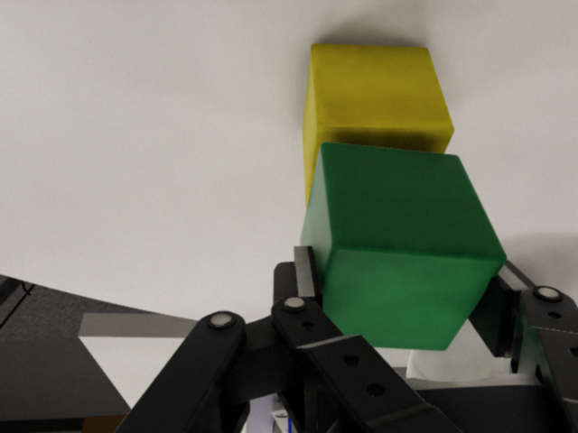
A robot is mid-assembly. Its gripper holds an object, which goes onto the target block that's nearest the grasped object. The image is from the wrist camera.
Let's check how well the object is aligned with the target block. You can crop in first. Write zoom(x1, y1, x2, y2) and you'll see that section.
zoom(240, 50, 540, 350)
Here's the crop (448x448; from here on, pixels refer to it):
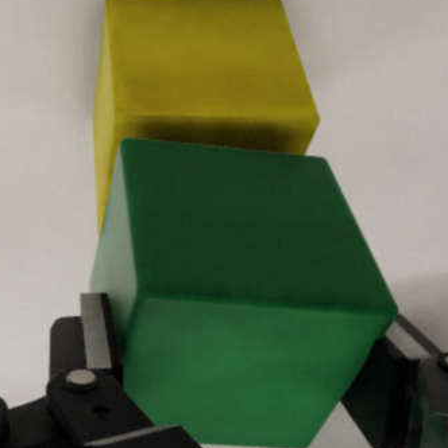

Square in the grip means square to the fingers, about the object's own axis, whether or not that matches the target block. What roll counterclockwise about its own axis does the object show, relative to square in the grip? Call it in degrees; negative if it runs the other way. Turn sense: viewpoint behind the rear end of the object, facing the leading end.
-9

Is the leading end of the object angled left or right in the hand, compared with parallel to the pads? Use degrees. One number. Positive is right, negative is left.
+1

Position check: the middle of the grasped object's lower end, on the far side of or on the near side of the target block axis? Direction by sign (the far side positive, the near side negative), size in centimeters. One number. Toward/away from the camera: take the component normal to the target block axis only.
+0.31

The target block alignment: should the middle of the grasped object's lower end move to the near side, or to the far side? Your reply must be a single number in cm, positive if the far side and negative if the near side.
-0.31

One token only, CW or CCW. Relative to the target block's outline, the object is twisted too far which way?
CW

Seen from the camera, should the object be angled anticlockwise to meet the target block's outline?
Yes

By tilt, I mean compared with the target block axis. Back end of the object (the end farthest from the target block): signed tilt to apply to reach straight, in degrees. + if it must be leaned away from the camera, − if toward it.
10°

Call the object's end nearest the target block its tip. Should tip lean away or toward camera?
toward
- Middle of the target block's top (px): [199, 187]
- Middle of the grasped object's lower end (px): [198, 223]
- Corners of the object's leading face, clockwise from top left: [120, 133], [328, 154], [261, 296], [88, 282]
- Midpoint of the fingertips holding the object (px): [208, 326]
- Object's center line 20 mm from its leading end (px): [211, 279]
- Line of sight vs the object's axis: 42 deg
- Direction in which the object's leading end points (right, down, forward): [-0.02, -0.68, 0.73]

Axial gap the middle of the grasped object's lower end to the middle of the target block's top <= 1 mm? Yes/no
No
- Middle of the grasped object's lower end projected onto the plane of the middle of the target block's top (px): [194, 195]
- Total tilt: 10 deg
